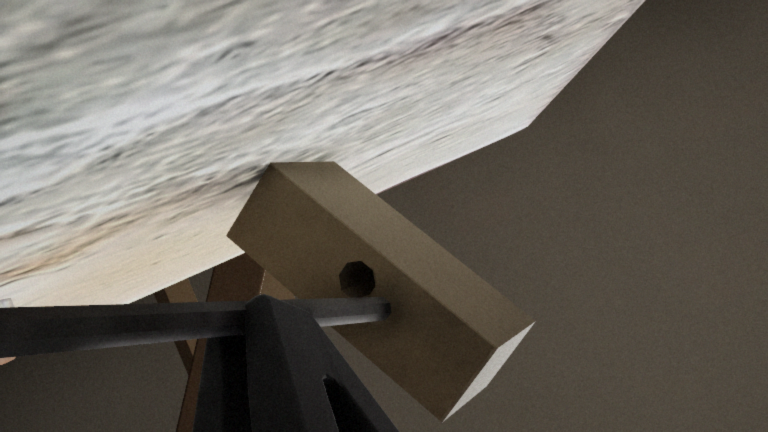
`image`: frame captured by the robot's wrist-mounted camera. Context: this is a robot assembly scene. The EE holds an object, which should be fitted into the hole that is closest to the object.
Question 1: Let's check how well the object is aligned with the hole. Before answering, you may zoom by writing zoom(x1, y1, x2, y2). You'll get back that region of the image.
zoom(300, 220, 480, 400)
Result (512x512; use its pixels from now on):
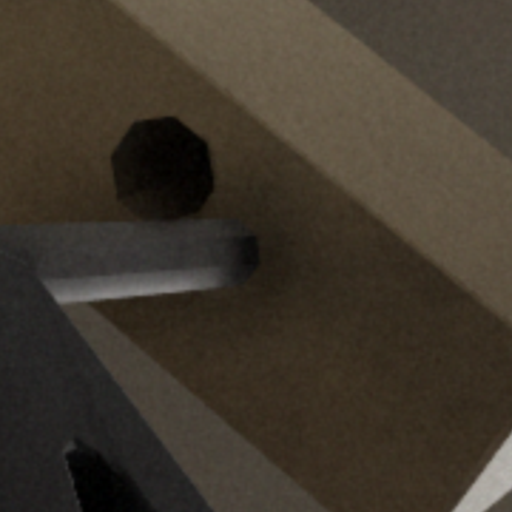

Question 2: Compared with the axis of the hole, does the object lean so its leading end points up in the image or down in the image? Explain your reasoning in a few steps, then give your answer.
Leading end at [229, 253]
30 mm back along its center line: [62, 263]
If it were straight, that would be at [43, 327]
The difference has a component of 53.9 px up in the image
At about 15.66 px/mm, that's 53.9 / 15.66 = 3.4 mm
Its rear end leans asin(3.4 / 30) = 7° that way, so its leading end points down in the image
Final answer: Down

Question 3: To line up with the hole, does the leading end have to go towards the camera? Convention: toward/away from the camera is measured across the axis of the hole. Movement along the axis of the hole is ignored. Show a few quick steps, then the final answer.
Leading end at [229, 253], hole at [162, 172]
Gap along the axis ≈ 2.1 mm
Pushed straight in, it lands at [240, 248]
Its miss has a component of 49.3 px towards the camera
Scale that way ≈ 11.84 px/mm
Offset = 49.3 / 11.84 = 4.2 mm
Final answer: No

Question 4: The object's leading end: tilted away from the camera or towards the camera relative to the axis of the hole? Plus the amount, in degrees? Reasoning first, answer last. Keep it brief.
Leading end at [229, 253]
30 mm back along its center line: [62, 263]
If it were straight, that would be at [43, 327]
The difference has a component of 36.3 px towards the camera
At about 13.66 px/mm, that's 36.3 / 13.66 = 2.7 mm
Its rear end leans asin(2.7 / 30) = 5° that way, so its leading end points away from the camera
Final answer: 5° away

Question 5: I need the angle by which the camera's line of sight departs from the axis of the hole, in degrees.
26

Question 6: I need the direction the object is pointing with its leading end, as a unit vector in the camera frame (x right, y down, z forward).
[0.35, 0.07, 0.93]

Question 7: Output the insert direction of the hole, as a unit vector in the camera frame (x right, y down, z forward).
[0.40, -0.06, 0.92]
